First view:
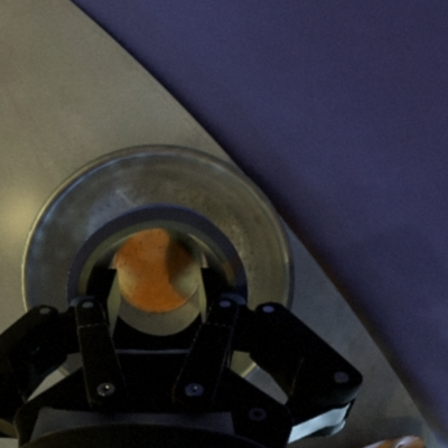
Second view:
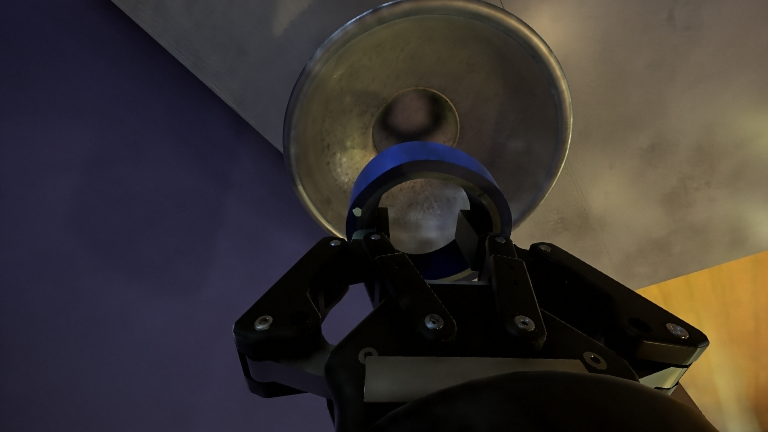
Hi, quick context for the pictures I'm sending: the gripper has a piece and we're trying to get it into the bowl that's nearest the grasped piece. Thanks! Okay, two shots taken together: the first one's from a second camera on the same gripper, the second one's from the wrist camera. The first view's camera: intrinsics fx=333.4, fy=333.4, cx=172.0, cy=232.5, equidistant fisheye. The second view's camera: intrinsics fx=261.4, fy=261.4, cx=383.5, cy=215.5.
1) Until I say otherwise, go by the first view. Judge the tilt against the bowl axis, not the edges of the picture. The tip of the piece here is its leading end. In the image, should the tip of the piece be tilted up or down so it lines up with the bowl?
down
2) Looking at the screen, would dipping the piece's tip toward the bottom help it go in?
Yes
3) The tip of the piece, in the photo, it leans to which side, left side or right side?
left
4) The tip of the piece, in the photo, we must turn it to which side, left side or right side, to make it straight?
right
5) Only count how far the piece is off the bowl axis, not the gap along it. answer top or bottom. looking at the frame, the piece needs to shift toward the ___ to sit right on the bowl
bottom
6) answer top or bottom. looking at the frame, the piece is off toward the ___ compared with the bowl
top
